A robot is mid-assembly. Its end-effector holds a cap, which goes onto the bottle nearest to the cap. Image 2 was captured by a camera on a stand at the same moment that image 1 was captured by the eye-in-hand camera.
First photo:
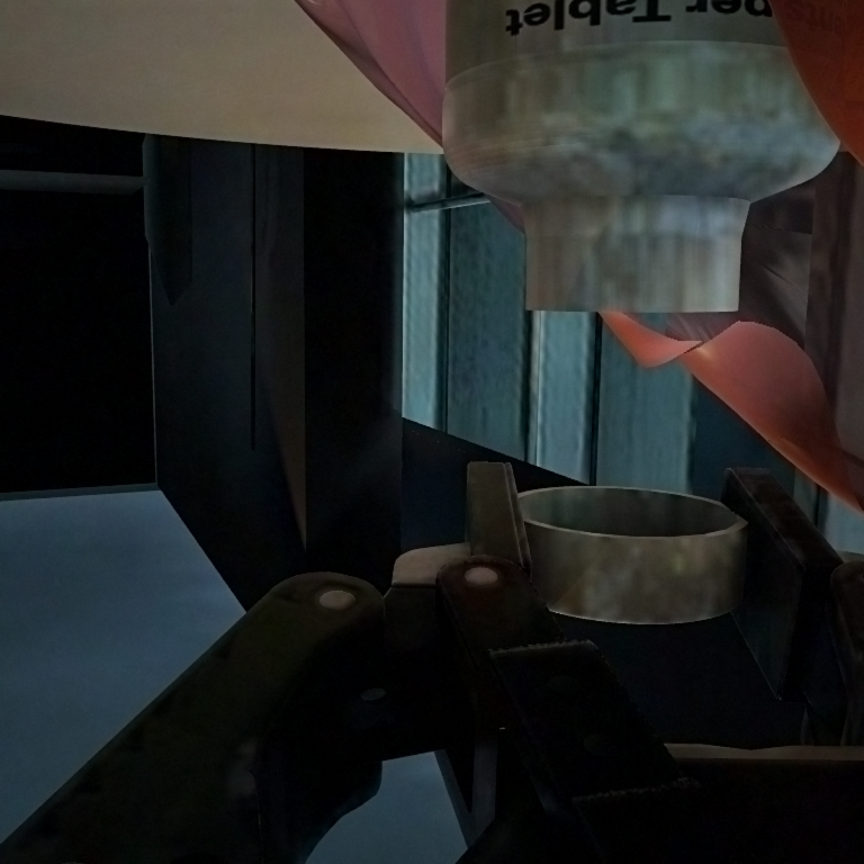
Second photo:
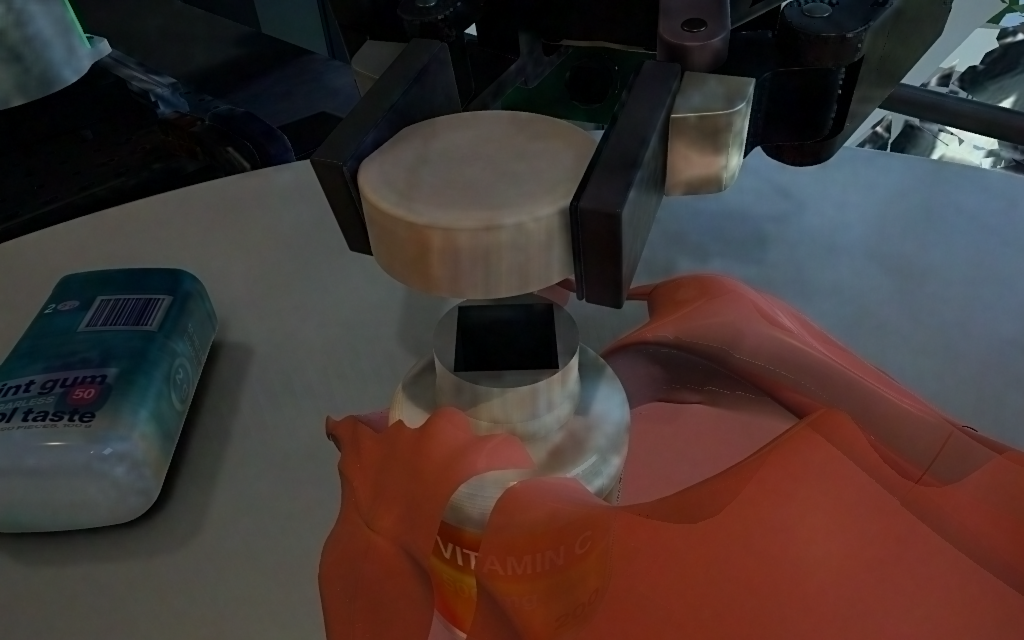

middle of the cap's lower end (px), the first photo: [622, 509]
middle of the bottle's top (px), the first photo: [630, 309]
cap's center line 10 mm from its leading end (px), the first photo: [619, 569]
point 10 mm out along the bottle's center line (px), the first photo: [628, 376]
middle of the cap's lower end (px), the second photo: [487, 228]
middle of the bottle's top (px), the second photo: [506, 335]
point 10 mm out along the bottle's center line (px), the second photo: [504, 298]
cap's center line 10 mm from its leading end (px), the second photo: [482, 175]
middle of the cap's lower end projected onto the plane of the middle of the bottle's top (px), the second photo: [495, 366]
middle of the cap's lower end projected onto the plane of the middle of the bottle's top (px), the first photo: [628, 308]
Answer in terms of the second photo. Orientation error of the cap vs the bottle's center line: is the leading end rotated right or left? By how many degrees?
right, 1 degree
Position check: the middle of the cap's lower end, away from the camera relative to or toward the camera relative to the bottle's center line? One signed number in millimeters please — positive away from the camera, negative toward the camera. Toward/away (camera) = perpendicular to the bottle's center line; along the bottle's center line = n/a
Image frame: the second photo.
-9.3
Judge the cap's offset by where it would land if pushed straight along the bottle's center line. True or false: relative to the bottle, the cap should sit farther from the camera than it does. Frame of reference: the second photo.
True
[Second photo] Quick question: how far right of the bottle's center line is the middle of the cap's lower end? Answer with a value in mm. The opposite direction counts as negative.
-2.5
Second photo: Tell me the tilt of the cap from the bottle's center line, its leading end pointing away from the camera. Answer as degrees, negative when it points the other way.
-1
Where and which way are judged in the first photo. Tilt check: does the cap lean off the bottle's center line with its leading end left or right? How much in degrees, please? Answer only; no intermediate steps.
right, 1 degree
